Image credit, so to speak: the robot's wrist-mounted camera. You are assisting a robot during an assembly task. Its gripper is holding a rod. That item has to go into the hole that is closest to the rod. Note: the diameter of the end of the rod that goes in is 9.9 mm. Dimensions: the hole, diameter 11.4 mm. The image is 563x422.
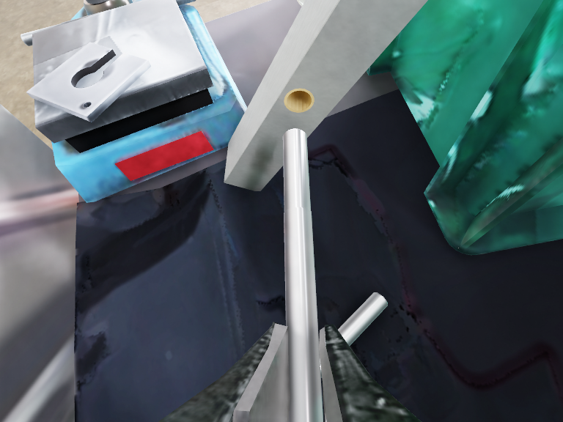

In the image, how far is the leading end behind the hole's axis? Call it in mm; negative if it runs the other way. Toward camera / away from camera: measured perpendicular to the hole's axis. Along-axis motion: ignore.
-1.7
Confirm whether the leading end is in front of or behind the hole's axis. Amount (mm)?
in front, 1.7 mm
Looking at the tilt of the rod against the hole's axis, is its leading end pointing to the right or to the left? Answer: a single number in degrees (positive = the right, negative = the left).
-1
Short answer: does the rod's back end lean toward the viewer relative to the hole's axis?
no
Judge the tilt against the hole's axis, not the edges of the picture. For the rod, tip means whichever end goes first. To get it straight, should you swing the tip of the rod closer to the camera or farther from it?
farther
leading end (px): [294, 134]
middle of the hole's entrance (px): [299, 101]
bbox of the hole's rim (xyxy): [286, 90, 311, 110]
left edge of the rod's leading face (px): [282, 135]
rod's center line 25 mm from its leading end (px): [296, 188]
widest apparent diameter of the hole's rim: 25 px
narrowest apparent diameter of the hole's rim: 20 px
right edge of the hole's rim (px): [311, 100]
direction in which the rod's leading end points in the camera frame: [-0.01, -0.93, 0.37]
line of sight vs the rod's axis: 54°
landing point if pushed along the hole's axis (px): [293, 98]
